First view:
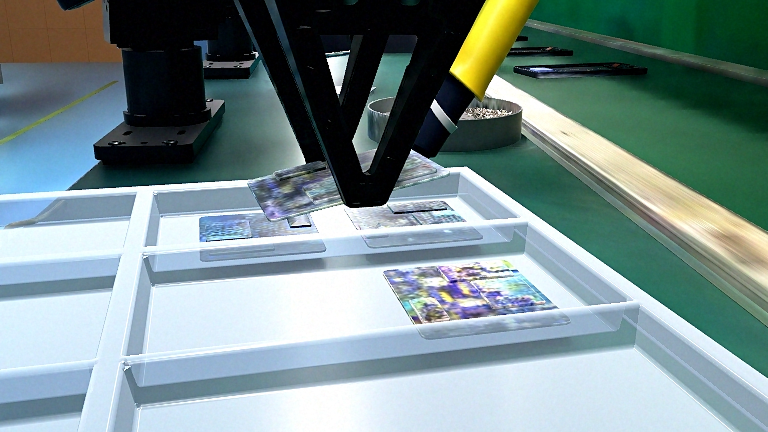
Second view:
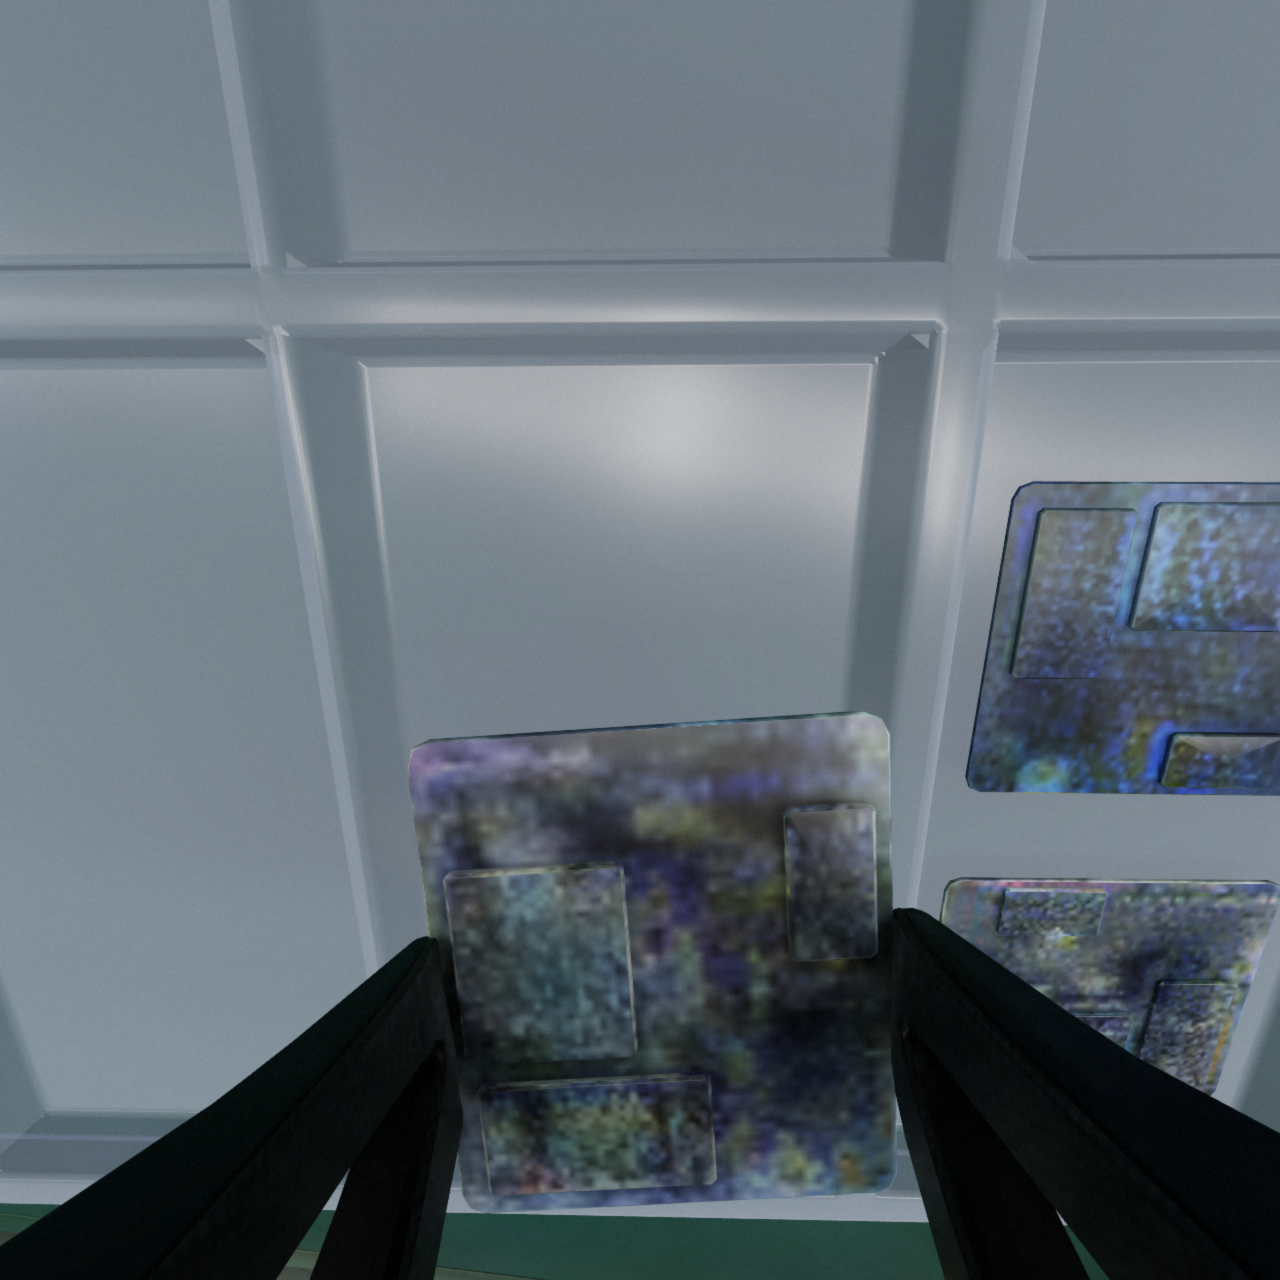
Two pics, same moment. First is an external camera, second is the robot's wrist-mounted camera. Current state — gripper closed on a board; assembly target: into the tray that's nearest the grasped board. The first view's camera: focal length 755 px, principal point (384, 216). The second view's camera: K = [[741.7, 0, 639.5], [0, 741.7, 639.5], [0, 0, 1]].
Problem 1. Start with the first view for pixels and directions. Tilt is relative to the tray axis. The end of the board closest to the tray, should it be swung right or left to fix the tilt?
It should be swung left.
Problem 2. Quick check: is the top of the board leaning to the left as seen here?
Yes.
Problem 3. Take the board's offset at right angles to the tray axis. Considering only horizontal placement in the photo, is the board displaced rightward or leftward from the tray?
It's displaced leftward.
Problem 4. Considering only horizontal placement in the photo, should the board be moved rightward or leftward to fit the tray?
It should be moved rightward.
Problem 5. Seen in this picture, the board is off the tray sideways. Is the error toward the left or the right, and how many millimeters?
Toward the left, 9.3 mm
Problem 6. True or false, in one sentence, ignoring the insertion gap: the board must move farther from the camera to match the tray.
False, it must not move farther from the camera.
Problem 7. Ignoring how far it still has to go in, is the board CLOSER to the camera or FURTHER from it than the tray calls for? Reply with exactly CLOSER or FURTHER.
FURTHER
